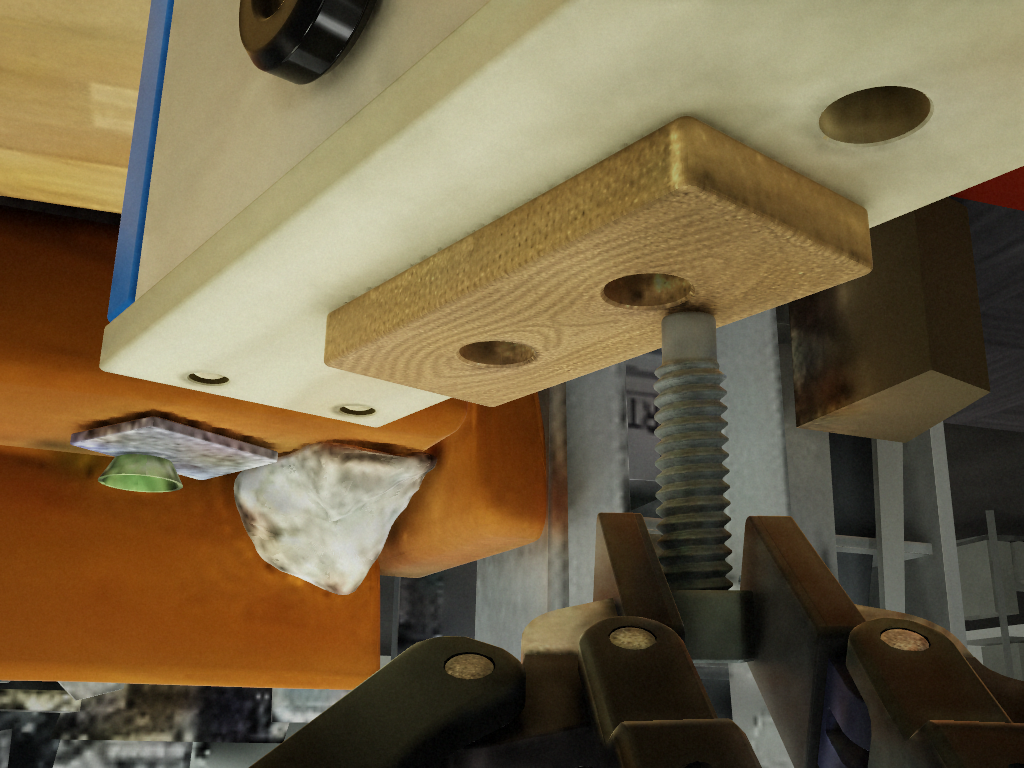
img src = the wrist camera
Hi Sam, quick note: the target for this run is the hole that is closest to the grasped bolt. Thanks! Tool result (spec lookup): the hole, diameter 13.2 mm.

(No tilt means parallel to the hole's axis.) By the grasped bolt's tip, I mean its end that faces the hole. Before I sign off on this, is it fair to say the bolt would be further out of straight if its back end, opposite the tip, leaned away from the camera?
Yes
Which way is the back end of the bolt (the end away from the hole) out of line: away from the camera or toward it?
Away from the camera
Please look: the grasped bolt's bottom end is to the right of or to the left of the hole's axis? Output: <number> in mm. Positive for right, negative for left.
6.1
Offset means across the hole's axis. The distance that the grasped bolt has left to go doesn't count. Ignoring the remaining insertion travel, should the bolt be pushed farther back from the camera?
No.
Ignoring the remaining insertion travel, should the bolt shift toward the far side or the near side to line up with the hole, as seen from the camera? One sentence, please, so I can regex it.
It should shift toward the near side.
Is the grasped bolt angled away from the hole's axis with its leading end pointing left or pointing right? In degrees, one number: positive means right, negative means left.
1
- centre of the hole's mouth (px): (647, 292)
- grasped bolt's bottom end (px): (688, 317)
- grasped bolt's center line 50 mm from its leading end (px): (696, 644)
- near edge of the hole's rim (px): (646, 274)
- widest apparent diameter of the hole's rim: 88 px
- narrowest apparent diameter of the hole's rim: 34 px
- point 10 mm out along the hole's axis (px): (649, 355)
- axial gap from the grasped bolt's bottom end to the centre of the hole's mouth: 0.7 mm
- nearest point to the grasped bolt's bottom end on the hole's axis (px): (647, 297)
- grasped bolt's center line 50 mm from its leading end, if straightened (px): (702, 643)
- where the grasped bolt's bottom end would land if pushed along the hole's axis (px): (688, 312)
